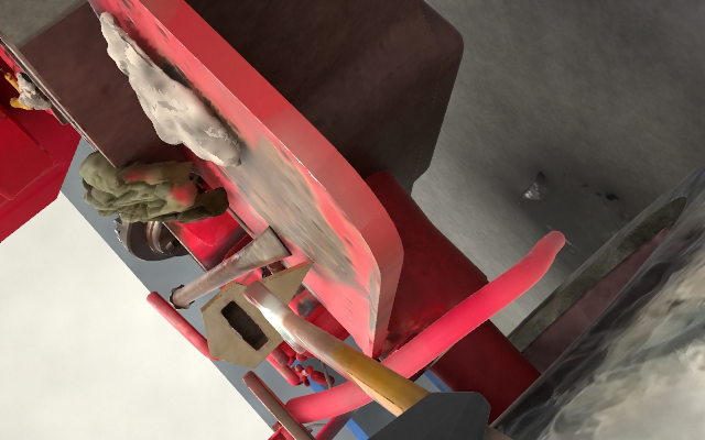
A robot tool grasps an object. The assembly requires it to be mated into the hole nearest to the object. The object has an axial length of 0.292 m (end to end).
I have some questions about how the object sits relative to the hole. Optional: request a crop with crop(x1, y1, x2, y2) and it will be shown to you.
crop(120, 170, 360, 410)
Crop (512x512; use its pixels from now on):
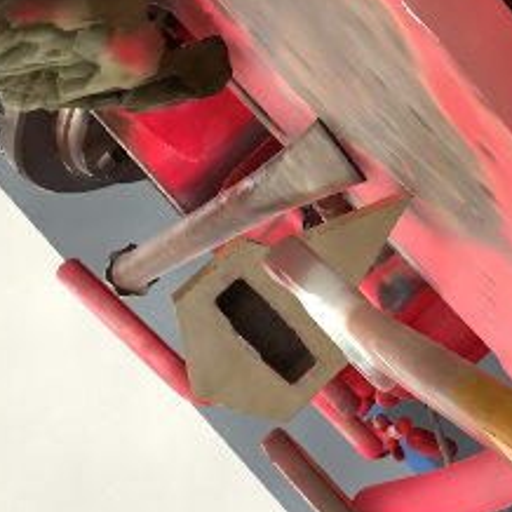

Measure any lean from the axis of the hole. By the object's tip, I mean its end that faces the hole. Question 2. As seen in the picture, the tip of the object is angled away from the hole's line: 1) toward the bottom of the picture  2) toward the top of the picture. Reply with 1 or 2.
2

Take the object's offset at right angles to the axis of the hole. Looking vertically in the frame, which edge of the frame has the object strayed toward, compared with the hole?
The top edge

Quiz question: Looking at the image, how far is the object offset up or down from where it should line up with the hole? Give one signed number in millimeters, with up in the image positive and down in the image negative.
+25.8 mm

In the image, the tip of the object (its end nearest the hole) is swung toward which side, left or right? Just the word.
left

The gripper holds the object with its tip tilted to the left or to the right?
The tip is tilted to the left.
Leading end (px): (321, 303)
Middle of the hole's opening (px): (265, 331)

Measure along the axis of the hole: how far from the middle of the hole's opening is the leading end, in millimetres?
Can't tell exactly when looking along the axis: probably 201 to 253 mm. A look from the side would settle it.
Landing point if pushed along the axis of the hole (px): (248, 255)
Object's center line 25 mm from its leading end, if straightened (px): (337, 313)
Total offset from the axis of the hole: 26.4 mm
